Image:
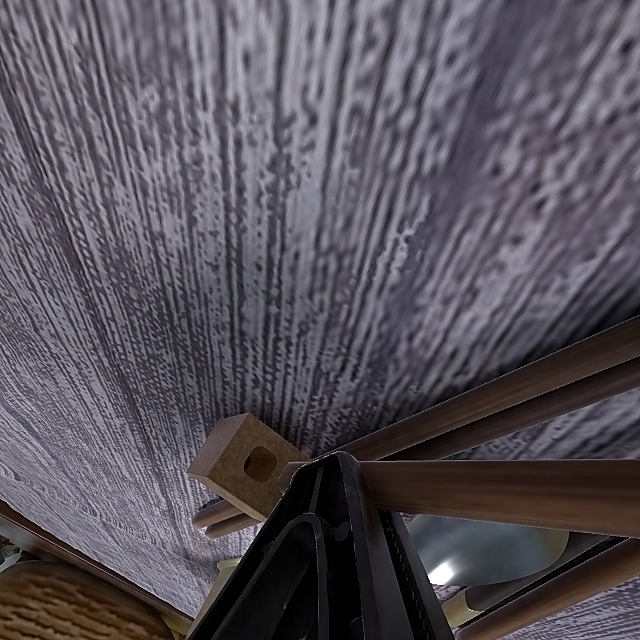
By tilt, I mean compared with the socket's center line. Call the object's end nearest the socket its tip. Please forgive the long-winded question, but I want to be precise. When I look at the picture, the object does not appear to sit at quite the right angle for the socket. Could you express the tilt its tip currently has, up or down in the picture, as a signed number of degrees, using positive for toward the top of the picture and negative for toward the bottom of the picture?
-3°
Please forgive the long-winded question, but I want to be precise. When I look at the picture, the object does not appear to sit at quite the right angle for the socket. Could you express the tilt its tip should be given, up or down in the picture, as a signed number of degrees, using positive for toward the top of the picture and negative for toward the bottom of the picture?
+3°
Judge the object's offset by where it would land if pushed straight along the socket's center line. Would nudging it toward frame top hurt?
No
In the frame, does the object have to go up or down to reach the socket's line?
It has to go up in the frame.
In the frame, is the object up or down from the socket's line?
It's down from the line in the frame.
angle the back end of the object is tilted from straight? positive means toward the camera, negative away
-11°
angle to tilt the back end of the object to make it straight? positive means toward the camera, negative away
+11°
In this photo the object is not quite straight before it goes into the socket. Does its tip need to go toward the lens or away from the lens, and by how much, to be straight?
Away from the lens, 11°
